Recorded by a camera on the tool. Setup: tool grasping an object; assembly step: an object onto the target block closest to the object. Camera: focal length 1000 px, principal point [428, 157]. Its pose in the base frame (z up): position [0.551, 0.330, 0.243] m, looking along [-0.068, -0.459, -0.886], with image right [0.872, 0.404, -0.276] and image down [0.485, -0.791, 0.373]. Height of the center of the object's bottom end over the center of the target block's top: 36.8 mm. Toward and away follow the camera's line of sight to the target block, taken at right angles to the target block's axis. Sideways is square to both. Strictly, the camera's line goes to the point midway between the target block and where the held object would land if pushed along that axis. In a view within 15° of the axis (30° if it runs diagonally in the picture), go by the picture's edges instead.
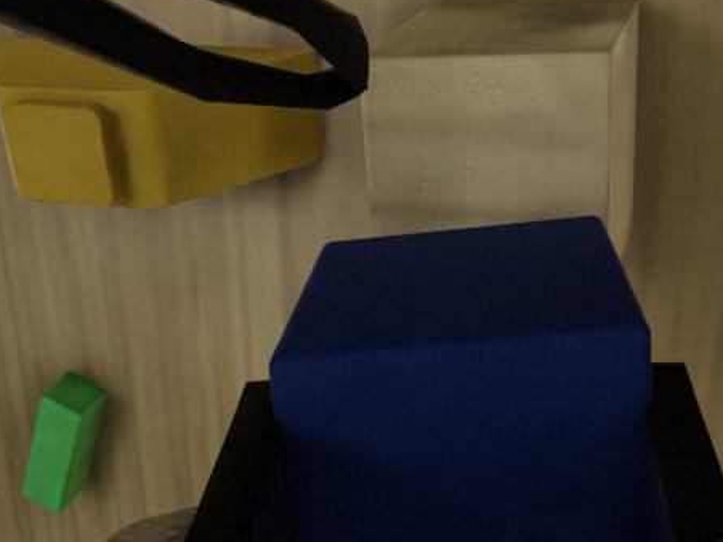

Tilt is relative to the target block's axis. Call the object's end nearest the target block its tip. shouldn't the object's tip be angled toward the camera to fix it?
yes

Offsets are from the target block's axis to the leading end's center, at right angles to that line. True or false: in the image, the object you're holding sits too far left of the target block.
False

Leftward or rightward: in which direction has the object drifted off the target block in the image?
Rightward

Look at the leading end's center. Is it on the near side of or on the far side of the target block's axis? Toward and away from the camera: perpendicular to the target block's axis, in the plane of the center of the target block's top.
Far side

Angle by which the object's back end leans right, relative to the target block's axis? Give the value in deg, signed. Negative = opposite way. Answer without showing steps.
8

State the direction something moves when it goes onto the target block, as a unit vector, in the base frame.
[0.00, 0.00, -1.00]

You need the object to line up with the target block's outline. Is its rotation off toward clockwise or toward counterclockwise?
It's off toward counterclockwise.

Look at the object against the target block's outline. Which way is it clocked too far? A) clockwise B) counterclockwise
B

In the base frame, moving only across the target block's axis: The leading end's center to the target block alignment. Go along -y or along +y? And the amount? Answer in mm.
+y, 12.3 mm
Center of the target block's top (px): [483, 194]
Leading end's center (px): [469, 358]
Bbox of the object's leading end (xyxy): [320, 212, 611, 492]
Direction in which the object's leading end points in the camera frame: [0.06, -0.24, 0.97]
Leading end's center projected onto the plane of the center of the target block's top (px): [509, 266]
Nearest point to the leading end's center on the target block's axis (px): [437, 277]
